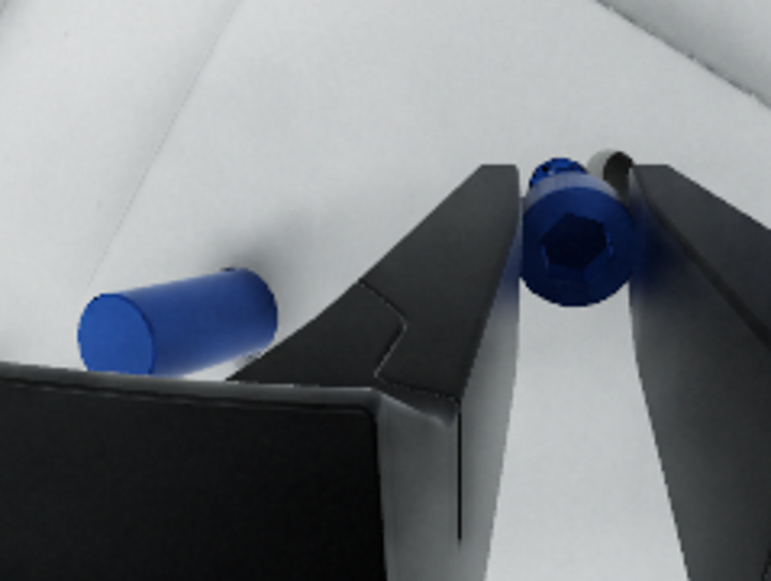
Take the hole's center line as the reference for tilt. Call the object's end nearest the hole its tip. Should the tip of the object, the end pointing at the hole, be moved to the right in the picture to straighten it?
Yes

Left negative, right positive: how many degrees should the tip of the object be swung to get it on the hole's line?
18°

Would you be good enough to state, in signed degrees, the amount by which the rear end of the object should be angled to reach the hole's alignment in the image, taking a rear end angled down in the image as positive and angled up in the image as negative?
-10°

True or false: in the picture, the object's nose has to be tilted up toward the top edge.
False

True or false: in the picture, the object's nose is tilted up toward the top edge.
True
